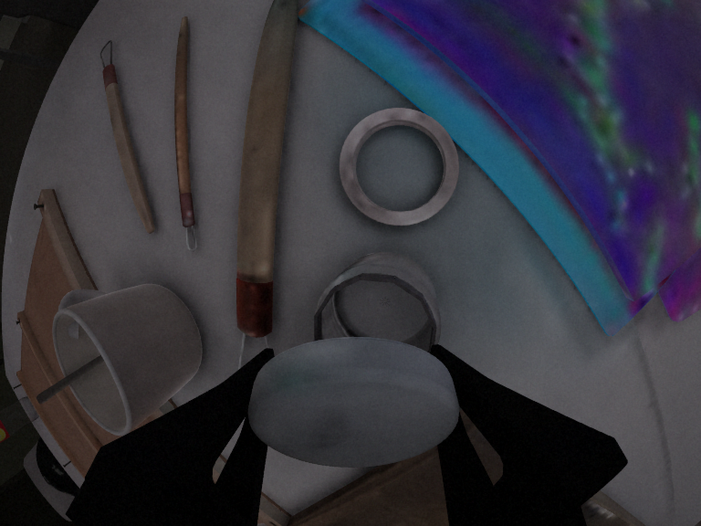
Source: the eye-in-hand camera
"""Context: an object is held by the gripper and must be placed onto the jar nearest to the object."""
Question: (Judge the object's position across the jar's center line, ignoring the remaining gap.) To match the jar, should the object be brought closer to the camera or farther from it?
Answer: Closer

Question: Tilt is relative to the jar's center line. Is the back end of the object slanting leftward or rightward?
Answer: It slants rightward.

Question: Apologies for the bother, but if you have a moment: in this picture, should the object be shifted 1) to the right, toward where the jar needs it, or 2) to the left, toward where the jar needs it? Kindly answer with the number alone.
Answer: 2

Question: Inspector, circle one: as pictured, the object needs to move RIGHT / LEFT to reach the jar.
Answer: Left

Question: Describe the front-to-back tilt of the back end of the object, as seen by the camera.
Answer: Leaning away from the camera
